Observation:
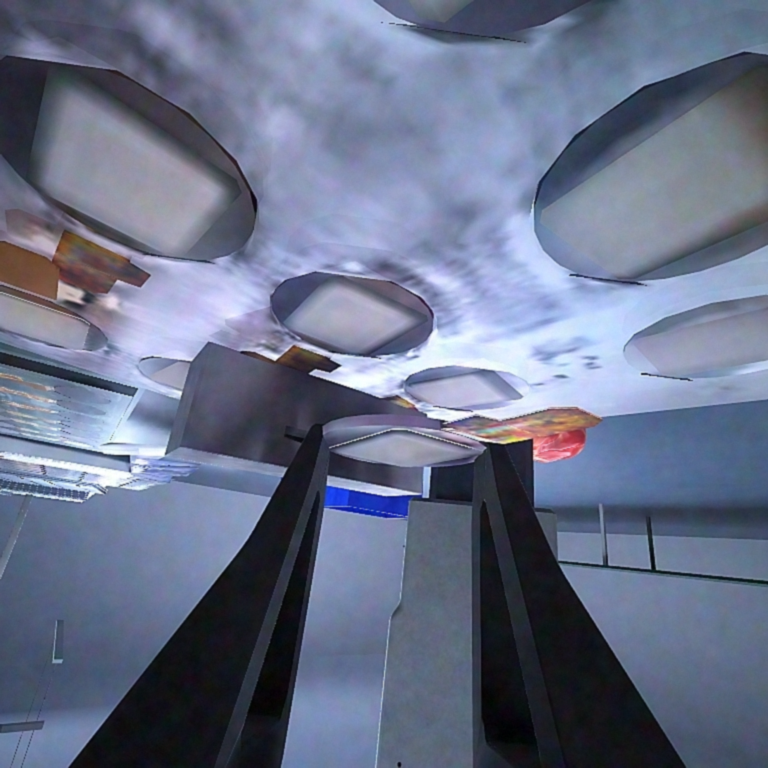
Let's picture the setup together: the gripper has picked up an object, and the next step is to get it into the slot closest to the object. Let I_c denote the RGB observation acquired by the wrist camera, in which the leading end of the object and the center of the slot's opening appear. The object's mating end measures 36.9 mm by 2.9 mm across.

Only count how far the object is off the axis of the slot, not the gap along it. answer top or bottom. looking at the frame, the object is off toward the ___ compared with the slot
bottom
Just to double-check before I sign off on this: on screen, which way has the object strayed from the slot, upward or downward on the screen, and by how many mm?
Downward, 5.0 mm
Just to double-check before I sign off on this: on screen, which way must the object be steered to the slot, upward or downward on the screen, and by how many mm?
Upward, 5.0 mm
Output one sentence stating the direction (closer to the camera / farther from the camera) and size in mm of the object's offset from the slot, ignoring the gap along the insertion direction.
The object is 6.8 mm closer to the camera.
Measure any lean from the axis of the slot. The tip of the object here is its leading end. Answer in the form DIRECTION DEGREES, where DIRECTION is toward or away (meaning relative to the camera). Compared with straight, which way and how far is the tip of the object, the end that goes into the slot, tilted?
away 1.7
